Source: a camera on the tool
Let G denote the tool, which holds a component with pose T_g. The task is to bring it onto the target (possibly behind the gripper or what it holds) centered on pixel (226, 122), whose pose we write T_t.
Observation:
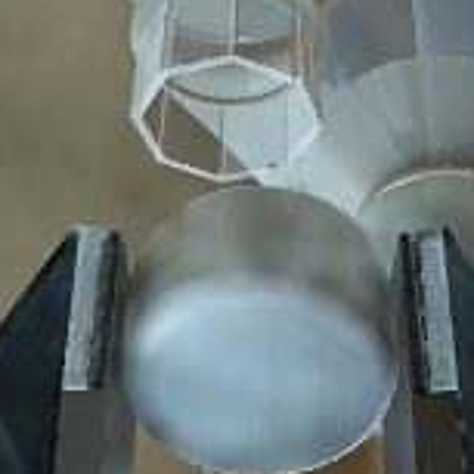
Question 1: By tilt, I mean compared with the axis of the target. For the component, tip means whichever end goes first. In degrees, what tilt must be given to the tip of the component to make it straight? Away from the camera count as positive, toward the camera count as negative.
-19°
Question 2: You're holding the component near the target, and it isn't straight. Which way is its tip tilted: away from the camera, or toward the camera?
away
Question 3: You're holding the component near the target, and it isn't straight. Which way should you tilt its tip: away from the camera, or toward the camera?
toward
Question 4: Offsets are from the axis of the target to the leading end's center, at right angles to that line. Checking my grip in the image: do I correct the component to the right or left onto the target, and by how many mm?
Left, 5.2 mm
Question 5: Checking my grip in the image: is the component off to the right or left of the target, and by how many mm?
Right, 5.2 mm
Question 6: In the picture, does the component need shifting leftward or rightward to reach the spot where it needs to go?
It needs shifting leftward.
